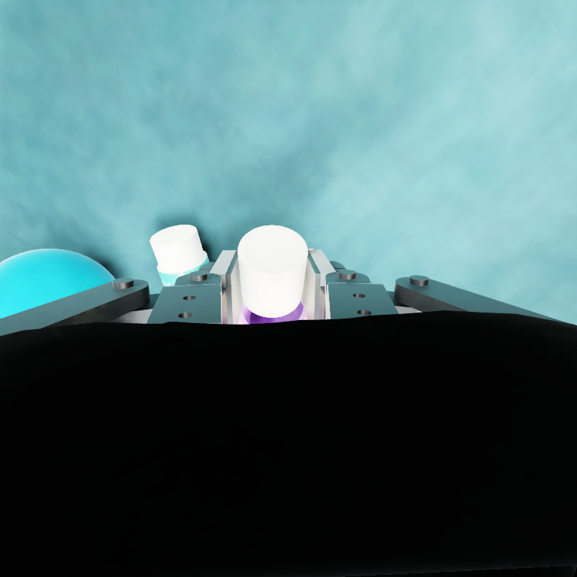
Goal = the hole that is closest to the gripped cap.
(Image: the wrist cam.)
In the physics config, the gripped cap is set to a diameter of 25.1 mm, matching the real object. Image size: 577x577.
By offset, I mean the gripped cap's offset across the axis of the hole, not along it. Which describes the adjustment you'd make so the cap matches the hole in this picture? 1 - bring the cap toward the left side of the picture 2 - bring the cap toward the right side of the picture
1
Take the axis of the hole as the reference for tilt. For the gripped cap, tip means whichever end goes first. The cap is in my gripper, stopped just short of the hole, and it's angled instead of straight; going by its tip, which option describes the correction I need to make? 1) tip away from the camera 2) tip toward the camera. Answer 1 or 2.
1
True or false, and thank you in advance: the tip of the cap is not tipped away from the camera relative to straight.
True
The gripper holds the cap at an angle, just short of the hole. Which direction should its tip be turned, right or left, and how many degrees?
Right, 13 degrees
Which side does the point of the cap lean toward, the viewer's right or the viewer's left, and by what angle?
The viewer's left, 13°
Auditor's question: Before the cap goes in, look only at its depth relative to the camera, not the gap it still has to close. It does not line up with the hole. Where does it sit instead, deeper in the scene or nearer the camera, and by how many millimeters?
Deeper in the scene, 3.6 mm
